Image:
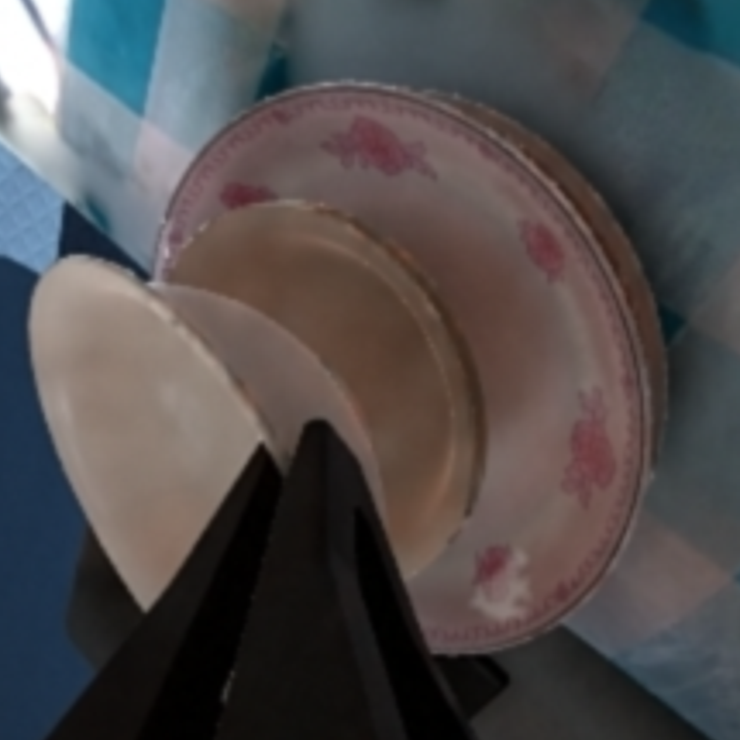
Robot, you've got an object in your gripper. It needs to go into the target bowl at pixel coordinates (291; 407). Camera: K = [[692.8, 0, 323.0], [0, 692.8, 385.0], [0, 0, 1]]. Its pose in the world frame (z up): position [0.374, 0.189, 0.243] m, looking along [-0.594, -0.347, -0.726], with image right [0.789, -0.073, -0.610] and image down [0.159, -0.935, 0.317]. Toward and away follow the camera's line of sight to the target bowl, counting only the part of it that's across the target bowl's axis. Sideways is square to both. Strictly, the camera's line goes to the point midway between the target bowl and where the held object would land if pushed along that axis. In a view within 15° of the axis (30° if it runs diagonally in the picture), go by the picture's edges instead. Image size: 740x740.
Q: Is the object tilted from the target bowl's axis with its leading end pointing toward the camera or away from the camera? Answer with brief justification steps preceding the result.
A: Leading end at (306, 428)
30 mm back along its center line: (212, 484)
If it were straight, that would be at (222, 476)
The difference has a component of 15.0 px away from the camera
At about 2.6 px/mm, that's 15.0 / 2.6 = 5.8 mm
Its back end leans asin(5.8 / 30) = 11° that way, so its leading end points toward the camera
=> Toward

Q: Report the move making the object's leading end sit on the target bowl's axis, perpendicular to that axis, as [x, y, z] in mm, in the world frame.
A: [-17.5, -2.8, 0.0]

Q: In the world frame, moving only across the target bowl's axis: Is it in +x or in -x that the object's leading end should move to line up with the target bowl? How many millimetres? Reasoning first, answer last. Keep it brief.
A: Move down in the image ≈ -7.0 mm, along [0.53, -0.85, 0.00]
Move away from the camera ≈ 16.2 mm, along [-0.85, -0.53, 0.00]
x: -7.0 × 0.53 + 16.2 × -0.85 = -17.5 mm
=> -x, 17.5 mm

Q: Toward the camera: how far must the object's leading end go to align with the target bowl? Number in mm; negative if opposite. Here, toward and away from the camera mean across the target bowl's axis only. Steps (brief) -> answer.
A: Leading end at (306, 428), target bowl at (291, 407)
Gap along the axis ≈ 14.1 mm
Pushed straight in, it lands at (339, 409)
Its miss has a component of 41.4 px toward the camera
Scale that way ≈ 2.55 px/mm
Offset = 41.4 / 2.55 = 16.2 mm
=> -16.2

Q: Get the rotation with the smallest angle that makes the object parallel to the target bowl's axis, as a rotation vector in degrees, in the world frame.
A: [-7, 9, 0]

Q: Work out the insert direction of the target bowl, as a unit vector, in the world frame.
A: [0.00, 0.00, -1.00]

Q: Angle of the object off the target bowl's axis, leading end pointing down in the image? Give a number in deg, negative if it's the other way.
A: -1

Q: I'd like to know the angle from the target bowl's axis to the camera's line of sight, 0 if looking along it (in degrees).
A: 47°

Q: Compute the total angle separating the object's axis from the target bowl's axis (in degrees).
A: 11°
